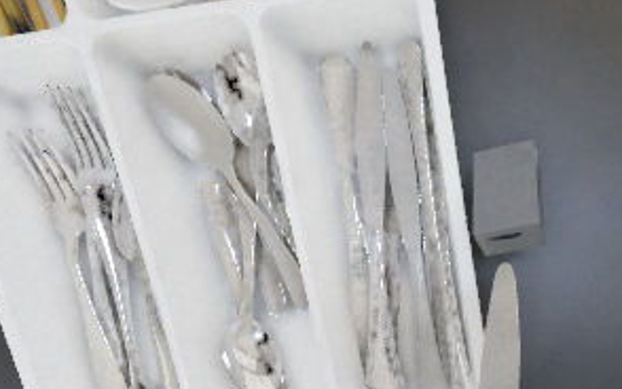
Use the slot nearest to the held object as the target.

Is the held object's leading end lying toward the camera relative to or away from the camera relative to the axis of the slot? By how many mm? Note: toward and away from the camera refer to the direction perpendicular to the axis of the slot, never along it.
5.6 mm toward

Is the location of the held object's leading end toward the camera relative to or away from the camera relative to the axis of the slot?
toward

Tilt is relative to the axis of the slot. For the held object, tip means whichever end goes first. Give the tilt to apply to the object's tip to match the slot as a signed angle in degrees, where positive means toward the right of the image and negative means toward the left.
-3.2°

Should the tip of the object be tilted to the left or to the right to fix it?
The tip should be tilted to the left.
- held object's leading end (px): (505, 263)
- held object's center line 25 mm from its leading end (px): (503, 309)
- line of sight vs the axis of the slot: 55.1°
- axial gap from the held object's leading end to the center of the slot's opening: 18.8 mm
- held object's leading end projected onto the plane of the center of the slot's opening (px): (504, 230)
